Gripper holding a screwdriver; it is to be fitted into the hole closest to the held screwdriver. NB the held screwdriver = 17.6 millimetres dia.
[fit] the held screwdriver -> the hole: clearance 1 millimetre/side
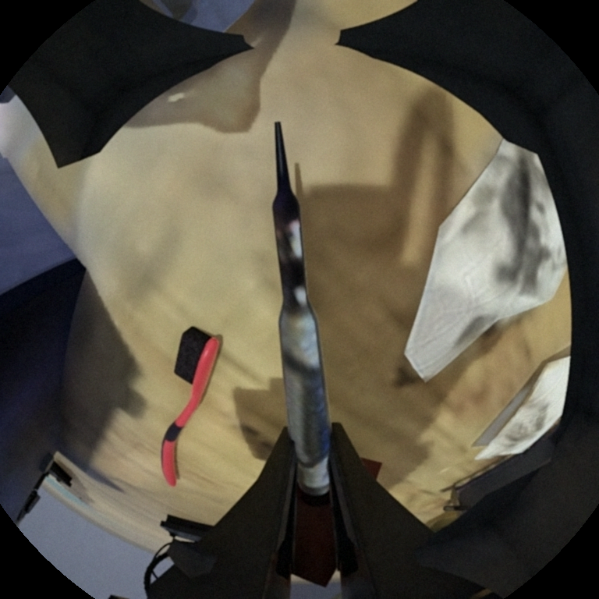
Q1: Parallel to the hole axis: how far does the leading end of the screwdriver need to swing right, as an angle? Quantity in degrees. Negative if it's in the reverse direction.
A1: 0.1
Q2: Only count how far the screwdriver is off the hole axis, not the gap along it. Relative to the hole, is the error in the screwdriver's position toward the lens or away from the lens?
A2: Away from the lens
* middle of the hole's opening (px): [317, 489]
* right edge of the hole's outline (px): [337, 487]
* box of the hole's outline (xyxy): [298, 473, 337, 506]
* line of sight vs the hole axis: 23.0°
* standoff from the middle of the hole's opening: 1.1 mm
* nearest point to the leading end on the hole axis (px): [317, 488]
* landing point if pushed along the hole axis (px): [315, 482]
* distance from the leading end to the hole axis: 4.5 mm
